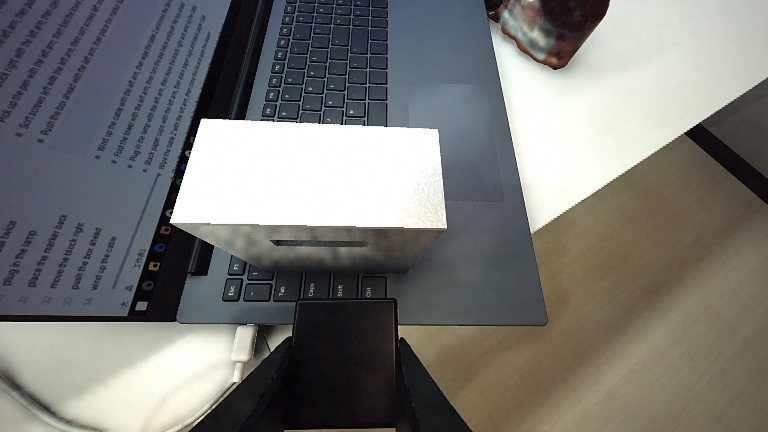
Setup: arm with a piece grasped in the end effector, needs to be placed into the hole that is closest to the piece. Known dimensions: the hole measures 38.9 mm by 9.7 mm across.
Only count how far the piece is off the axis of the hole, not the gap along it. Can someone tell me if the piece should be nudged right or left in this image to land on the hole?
It should be nudged left.

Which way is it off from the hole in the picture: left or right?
Right

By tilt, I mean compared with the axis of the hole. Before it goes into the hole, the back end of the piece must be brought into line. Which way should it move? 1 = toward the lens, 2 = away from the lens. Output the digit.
2

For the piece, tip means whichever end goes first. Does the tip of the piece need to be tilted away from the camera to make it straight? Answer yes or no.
no

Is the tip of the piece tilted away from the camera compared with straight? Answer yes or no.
yes
